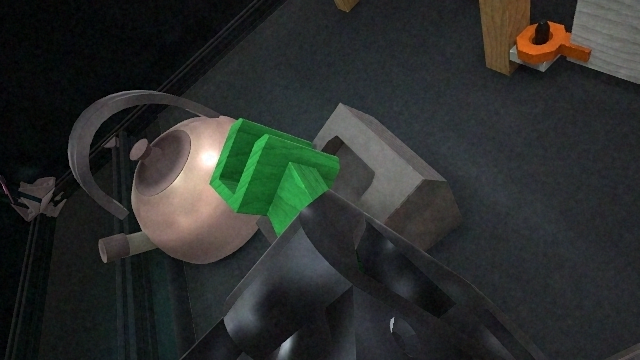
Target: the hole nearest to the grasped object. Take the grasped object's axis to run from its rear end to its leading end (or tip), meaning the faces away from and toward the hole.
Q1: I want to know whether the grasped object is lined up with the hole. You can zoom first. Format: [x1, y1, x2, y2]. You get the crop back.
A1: [190, 100, 420, 330]
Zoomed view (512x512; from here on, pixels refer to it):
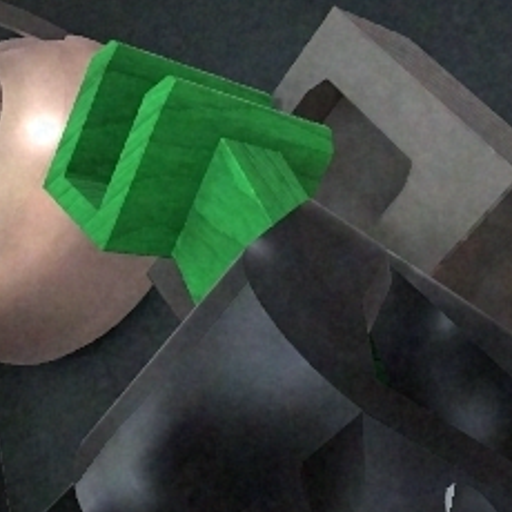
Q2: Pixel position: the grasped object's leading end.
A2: [273, 178]
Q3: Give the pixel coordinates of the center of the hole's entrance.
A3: [316, 184]
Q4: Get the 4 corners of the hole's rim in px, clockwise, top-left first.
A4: [321, 72], [420, 168], [312, 297], [229, 198]
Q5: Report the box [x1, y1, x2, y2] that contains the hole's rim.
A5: [229, 72, 420, 297]
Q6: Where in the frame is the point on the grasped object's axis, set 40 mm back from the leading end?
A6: [100, 138]
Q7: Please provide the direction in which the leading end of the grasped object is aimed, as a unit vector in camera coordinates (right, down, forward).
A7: [0.67, 0.16, 0.72]
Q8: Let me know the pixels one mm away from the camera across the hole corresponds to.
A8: 4.3
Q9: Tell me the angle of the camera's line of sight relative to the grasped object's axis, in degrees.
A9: 45°
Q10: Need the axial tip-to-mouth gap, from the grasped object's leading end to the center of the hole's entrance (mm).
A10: 4 mm
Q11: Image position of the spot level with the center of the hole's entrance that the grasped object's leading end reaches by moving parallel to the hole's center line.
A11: [285, 178]
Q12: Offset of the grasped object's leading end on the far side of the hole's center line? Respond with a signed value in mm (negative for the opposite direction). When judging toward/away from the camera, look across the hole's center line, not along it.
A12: 8
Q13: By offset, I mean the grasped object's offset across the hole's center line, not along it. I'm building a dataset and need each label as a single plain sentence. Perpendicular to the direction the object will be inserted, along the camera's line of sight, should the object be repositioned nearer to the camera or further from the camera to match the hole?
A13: It should be repositioned nearer to the camera.
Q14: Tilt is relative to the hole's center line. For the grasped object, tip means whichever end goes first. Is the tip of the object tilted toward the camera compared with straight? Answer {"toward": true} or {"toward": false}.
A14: {"toward": true}
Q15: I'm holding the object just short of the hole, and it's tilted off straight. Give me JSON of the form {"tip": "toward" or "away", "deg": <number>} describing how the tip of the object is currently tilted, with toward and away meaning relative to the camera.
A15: {"tip": "toward", "deg": 8}
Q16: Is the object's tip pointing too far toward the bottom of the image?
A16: Yes
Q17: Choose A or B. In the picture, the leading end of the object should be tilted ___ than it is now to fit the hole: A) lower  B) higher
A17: B
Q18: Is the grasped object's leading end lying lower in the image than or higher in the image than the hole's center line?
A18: higher
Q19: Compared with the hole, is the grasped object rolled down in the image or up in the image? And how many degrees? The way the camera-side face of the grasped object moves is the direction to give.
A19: up, 16°
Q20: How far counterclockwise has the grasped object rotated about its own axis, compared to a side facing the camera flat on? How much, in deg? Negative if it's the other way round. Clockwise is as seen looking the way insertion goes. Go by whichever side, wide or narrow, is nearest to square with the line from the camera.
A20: -16
